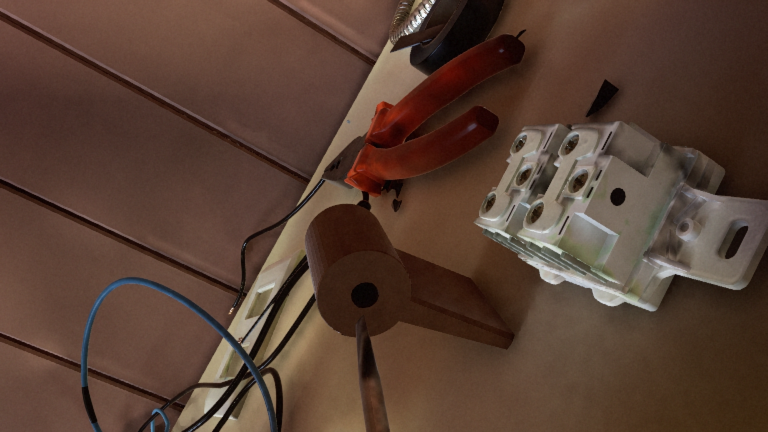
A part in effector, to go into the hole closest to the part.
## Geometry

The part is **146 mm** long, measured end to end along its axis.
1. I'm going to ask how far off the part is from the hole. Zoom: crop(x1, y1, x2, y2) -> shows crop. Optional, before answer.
crop(180, 162, 450, 432)
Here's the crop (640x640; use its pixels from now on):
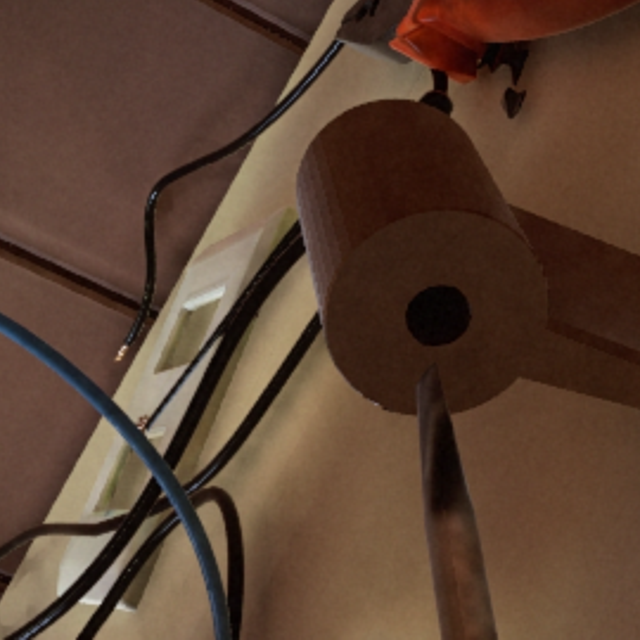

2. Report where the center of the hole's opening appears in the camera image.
(438, 315)

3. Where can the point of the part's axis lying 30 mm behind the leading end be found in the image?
(466, 620)

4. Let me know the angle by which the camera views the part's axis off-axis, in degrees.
45 degrees

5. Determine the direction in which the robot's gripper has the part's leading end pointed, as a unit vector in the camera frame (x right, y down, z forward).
[-0.15, -0.57, 0.81]

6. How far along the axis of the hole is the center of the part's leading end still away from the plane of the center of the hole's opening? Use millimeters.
24 mm

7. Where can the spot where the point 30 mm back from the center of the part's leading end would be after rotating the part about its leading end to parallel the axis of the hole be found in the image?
(480, 540)

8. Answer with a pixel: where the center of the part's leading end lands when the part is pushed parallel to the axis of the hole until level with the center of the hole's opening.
(393, 279)

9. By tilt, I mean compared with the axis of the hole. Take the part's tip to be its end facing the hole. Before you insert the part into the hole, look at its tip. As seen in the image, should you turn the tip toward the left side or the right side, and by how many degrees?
The left side, 7 degrees

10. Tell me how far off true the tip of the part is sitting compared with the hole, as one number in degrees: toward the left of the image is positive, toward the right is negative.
-7°

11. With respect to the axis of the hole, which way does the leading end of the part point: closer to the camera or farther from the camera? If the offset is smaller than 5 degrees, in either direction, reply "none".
closer

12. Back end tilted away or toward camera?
away

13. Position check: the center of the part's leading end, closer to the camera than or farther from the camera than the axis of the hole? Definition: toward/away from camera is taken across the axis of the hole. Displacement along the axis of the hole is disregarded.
closer

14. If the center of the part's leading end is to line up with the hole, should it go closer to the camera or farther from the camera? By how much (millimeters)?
farther, 6 mm

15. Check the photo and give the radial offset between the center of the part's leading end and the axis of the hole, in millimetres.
7 mm
